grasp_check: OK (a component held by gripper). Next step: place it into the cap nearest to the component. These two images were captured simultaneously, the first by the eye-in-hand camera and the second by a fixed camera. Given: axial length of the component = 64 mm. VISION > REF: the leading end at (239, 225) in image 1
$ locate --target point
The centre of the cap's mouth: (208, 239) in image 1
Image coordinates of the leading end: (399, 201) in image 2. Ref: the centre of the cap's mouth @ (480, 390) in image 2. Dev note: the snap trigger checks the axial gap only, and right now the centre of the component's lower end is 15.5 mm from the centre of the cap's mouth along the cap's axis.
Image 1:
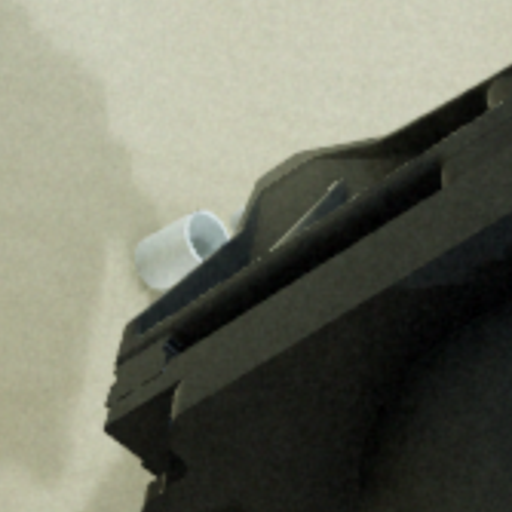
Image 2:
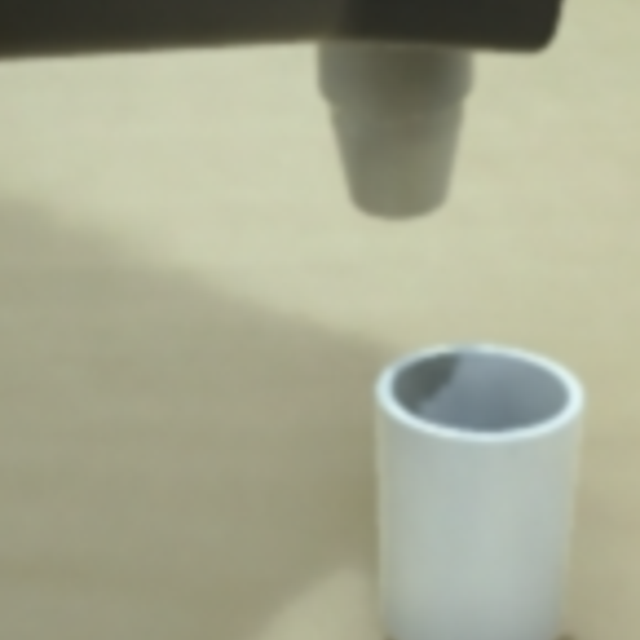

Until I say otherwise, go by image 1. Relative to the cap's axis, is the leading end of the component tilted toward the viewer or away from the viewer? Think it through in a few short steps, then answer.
If it were straight, the component would be seen about 52° from end-on
It's seen about 47° from end-on
Its back end leans 52 - 47 = 5° toward the viewer, so its leading end points away from the viewer
Final answer: away
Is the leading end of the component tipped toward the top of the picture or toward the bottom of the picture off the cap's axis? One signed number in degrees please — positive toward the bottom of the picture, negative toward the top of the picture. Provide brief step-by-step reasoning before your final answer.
Leading end at (239, 225)
10 mm back along its center line: (272, 216)
If it were straight, that would be at (272, 210)
The difference has a component of 5.1 px toward the bottom of the picture
At about 4.56 px/mm, that's 5.1 / 4.56 = 1.1 mm
Its back end leans asin(1.1 / 10) = 6° that way, so its leading end points toward the top of the picture
Final answer: -6
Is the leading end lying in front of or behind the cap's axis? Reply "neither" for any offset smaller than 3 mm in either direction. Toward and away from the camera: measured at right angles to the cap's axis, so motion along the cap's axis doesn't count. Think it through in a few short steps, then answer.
Image 1: leading end at (239, 225), cap at (208, 239)
Image 2: leading end at (399, 201), cap at (480, 390)
Let g be the gap along the axis, d the offset away from image 1's camera, and s the offset downward in image 1
s ≈ 0.0 mm
In image 1 it looks 7.5 mm out along the axis: 0.77 g + 0.64 d = 7.5
In image 2 it looks -6.2 mm across the axis (right is positive): 0.91 d + 0.42 s = -6.2
Solving: g = 15.4 mm, d = -6.8 mm
Final answer: in front
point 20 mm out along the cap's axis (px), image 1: (271, 210)
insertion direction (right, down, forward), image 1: [-0.82, 0.34, 0.47]
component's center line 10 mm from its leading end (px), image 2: (396, 70)
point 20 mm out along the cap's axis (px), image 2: (493, 129)
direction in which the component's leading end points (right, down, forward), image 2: [0.02, 0.91, 0.41]
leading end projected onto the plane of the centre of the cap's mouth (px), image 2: (391, 404)
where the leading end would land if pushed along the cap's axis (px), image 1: (191, 247)
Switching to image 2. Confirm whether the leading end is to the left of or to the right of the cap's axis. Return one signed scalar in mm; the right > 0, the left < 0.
-6.3
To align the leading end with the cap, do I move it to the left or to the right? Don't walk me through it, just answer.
right
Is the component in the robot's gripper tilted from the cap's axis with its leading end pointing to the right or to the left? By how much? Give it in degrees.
3° right
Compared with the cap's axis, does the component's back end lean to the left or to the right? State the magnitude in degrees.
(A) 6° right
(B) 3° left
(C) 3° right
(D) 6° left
B
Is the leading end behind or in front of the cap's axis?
in front
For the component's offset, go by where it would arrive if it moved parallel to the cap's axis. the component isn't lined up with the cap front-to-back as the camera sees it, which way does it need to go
back, away from the camera
